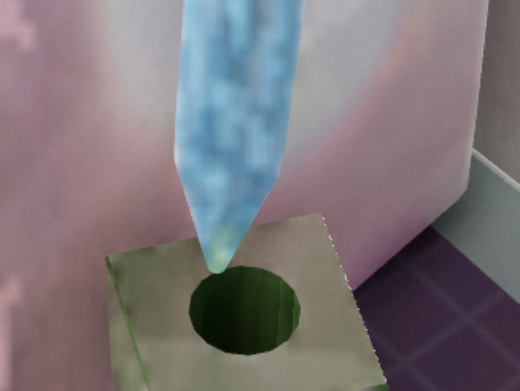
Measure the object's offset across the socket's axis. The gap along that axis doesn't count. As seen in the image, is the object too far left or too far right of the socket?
Too far left
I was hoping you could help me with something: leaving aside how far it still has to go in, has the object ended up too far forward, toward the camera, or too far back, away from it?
back
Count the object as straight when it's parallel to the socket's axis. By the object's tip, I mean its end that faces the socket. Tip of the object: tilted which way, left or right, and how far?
3° to the left
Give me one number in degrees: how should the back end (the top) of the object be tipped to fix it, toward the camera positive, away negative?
-2°
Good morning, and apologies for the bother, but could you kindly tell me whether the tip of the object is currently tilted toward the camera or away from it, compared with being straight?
Away
